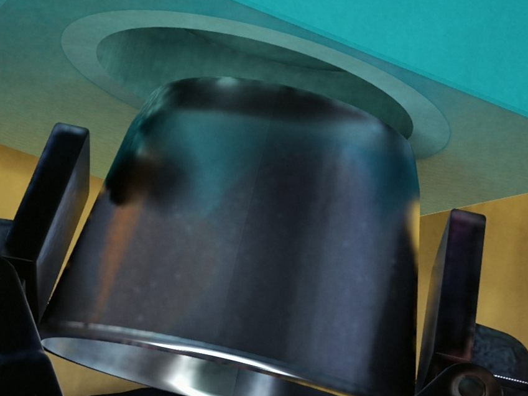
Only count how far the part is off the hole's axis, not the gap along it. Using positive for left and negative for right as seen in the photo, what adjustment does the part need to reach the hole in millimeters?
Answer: +7 mm

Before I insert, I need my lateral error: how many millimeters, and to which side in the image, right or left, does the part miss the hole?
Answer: 7 mm, right

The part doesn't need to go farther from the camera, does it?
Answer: No, it doesn't.

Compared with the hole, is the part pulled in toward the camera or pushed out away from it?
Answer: Pushed out
